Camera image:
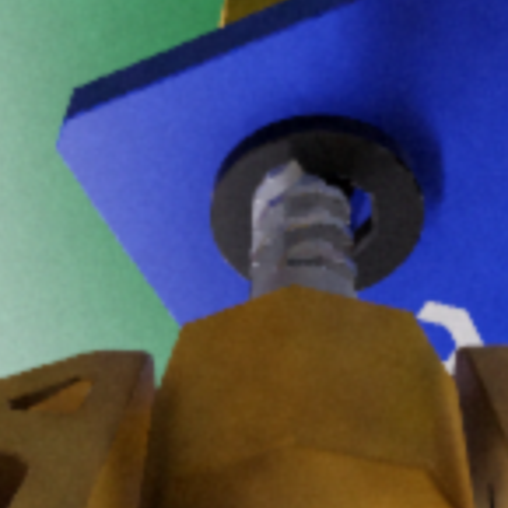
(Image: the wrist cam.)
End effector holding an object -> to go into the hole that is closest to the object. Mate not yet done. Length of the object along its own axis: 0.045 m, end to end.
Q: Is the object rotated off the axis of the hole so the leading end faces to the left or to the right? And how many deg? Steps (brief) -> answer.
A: Leading end at [301, 194]
30 mm back along its center line: [303, 405]
If it were straight, that would be at [307, 404]
The difference has a component of 3.6 px to the left
At about 11.88 px/mm, that's 3.6 / 11.88 = 0.3 mm
Its tail end leans asin(0.3 / 30) = 1° that way, so its leading end points to the right
Answer: 1° right

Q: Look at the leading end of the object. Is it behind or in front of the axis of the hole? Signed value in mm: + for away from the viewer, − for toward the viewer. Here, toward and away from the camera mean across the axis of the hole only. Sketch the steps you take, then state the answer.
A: Leading end at [301, 194], hole at [317, 221]
Gap along the axis ≈ 2.6 mm
Pushed straight in, it lands at [301, 180]
Its miss has a component of 42.3 px toward the viewer
Scale that way ≈ 7.21 px/mm
Offset = 42.3 / 7.21 = 5.9 mm
Answer: -5.9

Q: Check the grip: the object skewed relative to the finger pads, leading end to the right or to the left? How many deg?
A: 0°
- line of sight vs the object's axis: 37°
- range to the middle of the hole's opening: 12.2 cm
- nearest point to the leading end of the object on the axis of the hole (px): [318, 236]
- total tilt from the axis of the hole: 1°
